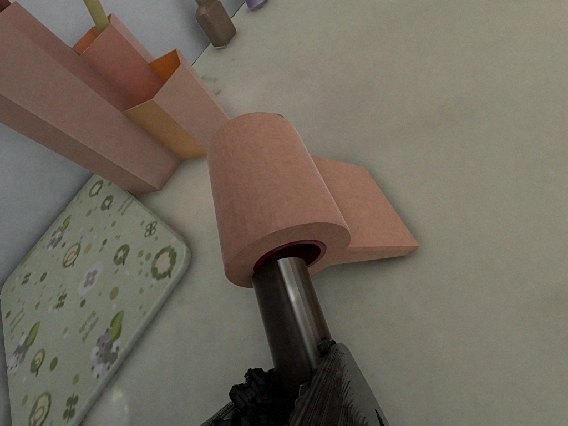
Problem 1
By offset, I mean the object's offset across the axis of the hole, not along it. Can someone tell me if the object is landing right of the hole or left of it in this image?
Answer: It's landing left of it.

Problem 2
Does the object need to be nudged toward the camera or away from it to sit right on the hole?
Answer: Toward it
